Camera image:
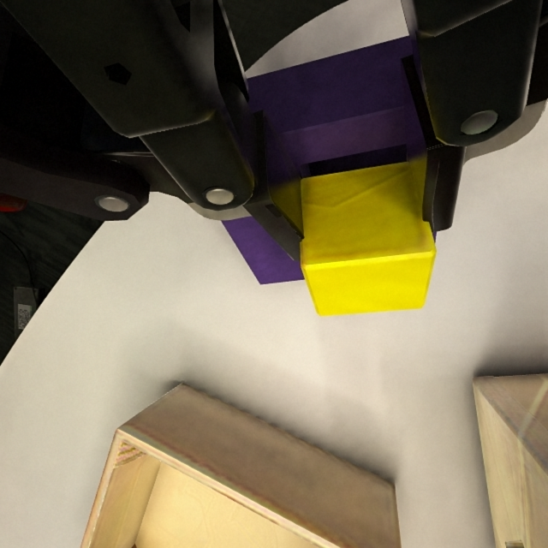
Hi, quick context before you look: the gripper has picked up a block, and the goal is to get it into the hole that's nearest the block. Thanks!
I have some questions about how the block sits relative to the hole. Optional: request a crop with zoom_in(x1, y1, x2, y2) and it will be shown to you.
zoom_in(190, 100, 460, 370)
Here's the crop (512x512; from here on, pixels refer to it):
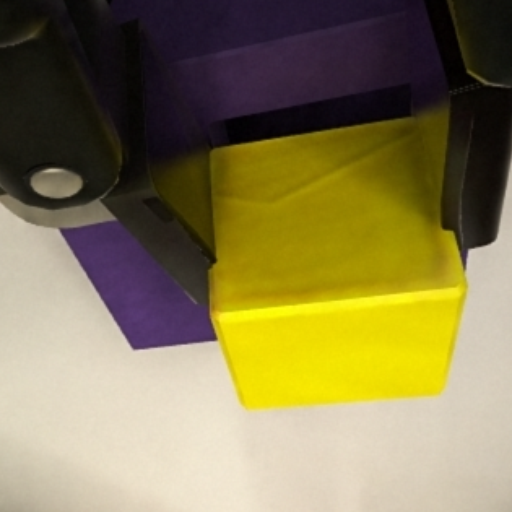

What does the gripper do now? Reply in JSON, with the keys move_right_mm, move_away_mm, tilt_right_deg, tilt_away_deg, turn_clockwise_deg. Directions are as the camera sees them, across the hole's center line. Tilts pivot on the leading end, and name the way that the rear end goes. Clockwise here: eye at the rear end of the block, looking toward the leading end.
{"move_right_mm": 1.5, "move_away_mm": 0.4, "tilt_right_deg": 0, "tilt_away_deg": -1, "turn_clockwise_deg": -2}

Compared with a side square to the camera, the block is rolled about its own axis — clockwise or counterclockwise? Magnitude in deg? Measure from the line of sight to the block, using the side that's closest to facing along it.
Clockwise, 1.4 degrees

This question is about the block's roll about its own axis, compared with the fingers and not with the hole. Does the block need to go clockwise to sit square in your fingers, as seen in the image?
No
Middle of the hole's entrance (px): (323, 173)
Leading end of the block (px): (315, 194)
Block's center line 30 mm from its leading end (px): (335, 362)
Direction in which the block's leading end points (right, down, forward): [0.03, -0.85, 0.52]
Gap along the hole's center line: 4.6 mm
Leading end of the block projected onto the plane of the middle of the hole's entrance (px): (313, 173)
